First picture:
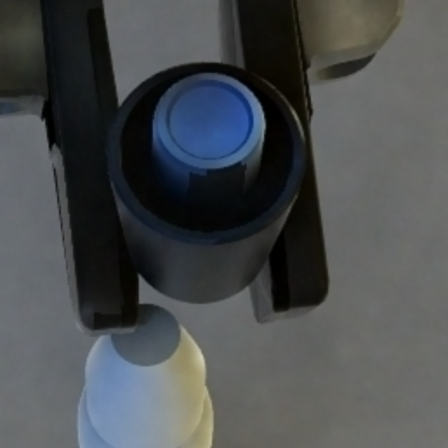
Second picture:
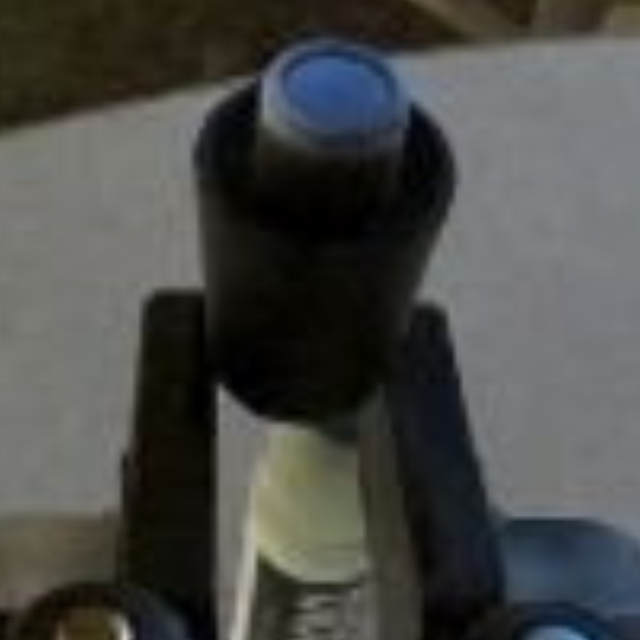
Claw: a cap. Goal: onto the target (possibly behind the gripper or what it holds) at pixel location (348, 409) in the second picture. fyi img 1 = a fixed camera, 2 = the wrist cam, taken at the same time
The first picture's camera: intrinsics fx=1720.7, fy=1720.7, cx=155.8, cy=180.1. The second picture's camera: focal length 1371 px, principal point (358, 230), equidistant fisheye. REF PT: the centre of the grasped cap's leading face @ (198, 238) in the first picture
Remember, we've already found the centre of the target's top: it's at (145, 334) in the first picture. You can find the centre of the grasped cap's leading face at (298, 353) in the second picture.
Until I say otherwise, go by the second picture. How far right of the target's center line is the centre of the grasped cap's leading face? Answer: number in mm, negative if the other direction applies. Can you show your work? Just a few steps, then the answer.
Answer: Leading end at (298, 353), target at (348, 409)
Gap along the axis ≈ 16.5 mm
Pushed straight on, it lands at (286, 432)
Its miss has a component of 56.1 px left
Scale that way ≈ 10.46 px/mm
Offset = 56.1 / 10.46 = 5.4 mm
Answer: -5.4

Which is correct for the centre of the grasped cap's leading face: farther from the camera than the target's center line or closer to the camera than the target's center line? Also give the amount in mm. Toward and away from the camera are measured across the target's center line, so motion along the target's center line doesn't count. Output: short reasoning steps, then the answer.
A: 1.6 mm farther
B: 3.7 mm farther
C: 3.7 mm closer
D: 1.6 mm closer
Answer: The second picture: leading end at (298, 353), target at (348, 409)
The first picture: leading end at (198, 238), target at (145, 334)
Let g be the gap along the axis, d the offset away from the second picture's camera, and s the offset to the right in the second picture
s ≈ -5.4 mm
In the second picture it looks 3.6 mm out along the axis: 0.44 g + 0.9 d + 0.04 s = 3.6
In the first picture it looks 10.3 mm out along the axis: 0.45 g - 0.89 d + 0.06 s = 10.3
Solving: g = 16.3 mm, d = -3.7 mm
Answer: C

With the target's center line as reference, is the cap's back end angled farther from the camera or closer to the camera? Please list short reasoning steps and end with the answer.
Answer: If it were straight, the cap would be seen about 28° from end-on
It's seen about 37° from end-on
Its back end leans 37 - 28 = 9° farther from the camera, so its leading end points closer to the camera
Answer: farther
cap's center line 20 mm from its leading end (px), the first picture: (205, 165)
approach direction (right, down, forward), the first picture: [-0.01, 0.52, 0.85]
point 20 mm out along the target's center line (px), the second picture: (373, 307)
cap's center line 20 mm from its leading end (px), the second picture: (322, 191)
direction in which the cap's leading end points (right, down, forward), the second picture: [-0.12, 0.66, 0.74]
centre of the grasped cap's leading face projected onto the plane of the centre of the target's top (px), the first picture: (194, 308)

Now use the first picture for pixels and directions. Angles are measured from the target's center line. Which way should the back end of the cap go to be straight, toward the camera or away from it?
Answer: Away from the camera, by 9°.

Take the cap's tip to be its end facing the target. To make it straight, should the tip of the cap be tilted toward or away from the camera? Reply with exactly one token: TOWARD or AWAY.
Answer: TOWARD
